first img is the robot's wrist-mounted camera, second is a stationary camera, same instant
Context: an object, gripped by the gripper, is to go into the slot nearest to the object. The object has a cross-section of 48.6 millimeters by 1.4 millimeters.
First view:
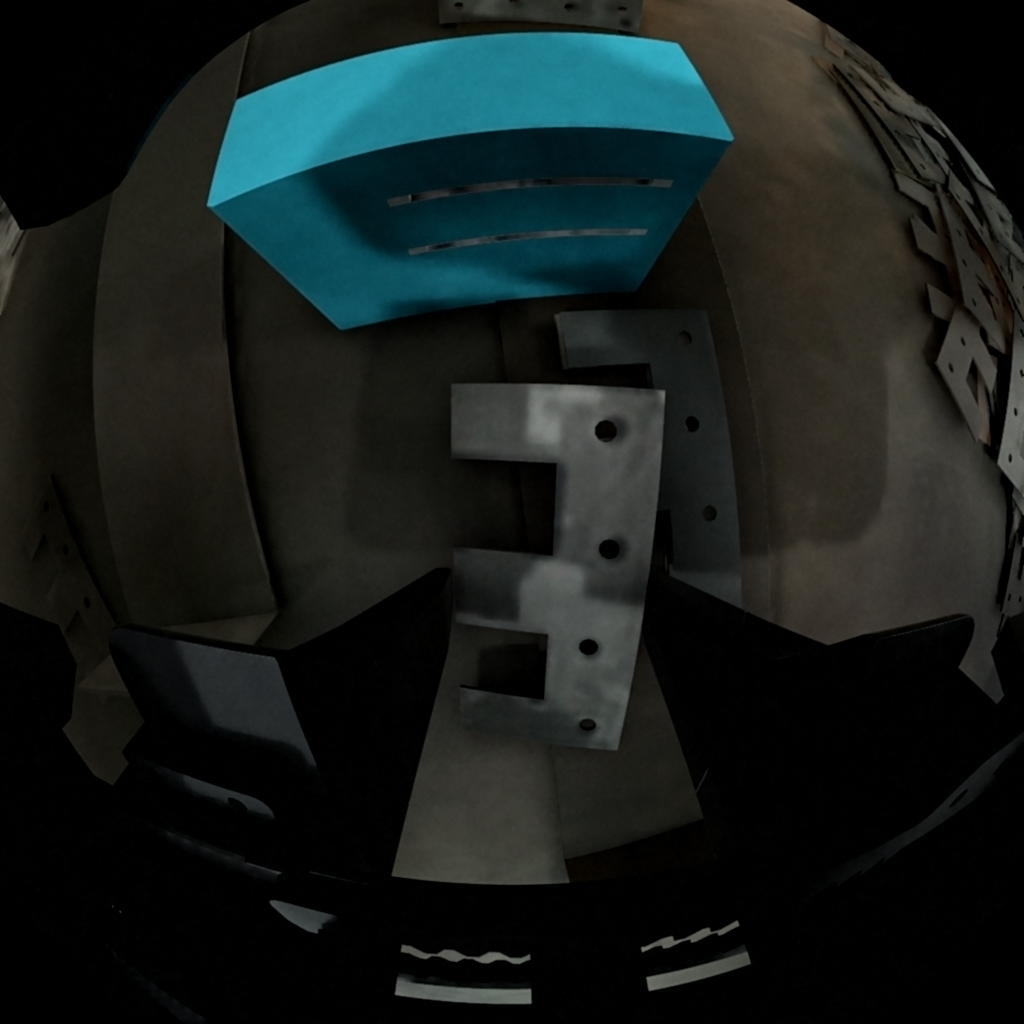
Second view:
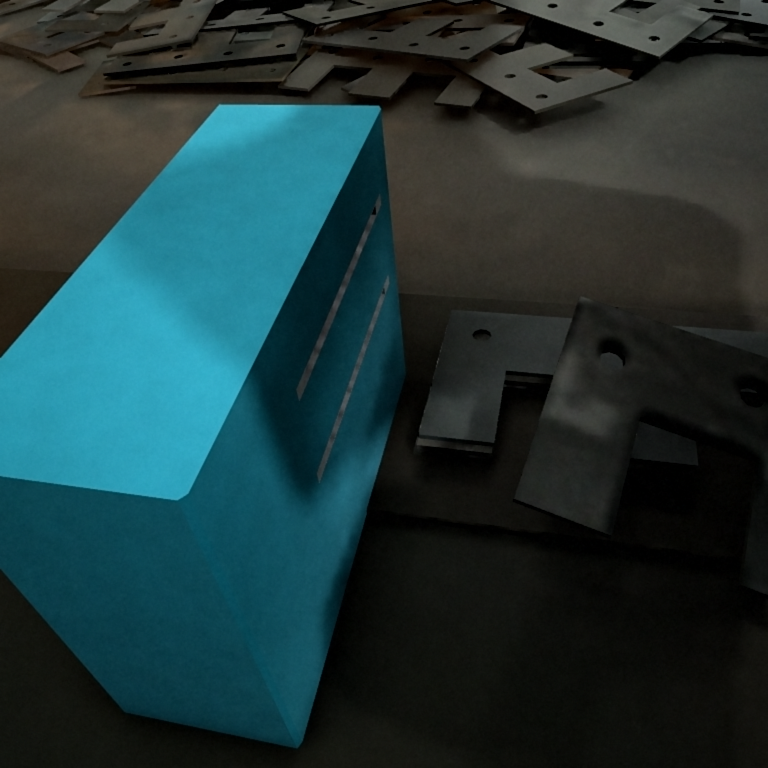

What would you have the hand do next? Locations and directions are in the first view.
Tilt the object's tail end 10° to the right and 12° toward the viewer, pivoting on its leading end. Roll it 13° clockwise, as seen from its tail end. Shift the object 3.1 mm toward the viewer. Then guide it straight in.
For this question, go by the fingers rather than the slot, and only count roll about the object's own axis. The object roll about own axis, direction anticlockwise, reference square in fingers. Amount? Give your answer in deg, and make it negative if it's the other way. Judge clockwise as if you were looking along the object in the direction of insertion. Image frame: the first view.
12
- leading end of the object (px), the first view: [555, 384]
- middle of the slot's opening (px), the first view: [530, 235]
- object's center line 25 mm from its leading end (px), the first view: [552, 493]
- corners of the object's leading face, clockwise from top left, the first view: [451, 383], [665, 390], [664, 390], [453, 383]
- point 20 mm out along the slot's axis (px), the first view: [542, 307]
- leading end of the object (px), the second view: [548, 390]
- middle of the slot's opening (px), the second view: [358, 364]
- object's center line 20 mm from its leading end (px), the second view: [650, 426]
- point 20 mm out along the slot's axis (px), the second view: [456, 373]
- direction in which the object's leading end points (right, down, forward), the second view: [-0.93, -0.34, 0.15]
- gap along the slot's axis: 37.8 mm
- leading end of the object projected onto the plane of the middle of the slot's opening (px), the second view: [360, 373]
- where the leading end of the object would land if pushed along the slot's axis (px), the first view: [532, 241]
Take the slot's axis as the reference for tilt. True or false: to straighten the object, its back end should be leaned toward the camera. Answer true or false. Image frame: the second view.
true
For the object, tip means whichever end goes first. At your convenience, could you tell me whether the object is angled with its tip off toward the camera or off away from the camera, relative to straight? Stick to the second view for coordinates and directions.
Toward
